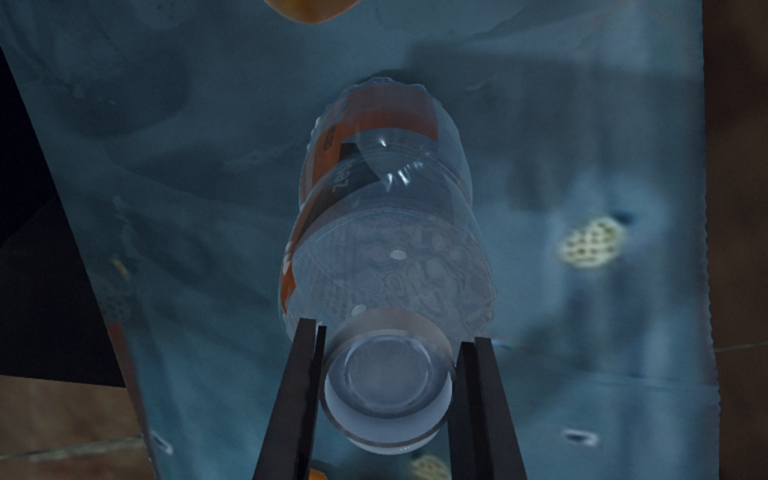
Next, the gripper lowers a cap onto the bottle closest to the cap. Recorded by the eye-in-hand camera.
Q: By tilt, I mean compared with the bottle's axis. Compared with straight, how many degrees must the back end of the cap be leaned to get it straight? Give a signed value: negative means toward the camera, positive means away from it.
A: +4°

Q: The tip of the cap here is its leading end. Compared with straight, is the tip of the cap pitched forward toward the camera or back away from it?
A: The tip is pitched back away from the camera.

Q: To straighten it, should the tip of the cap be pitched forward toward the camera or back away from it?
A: The tip should be pitched forward toward the camera.

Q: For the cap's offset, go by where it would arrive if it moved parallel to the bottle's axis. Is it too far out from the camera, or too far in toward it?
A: Too far in toward the camera, 20.3 mm.
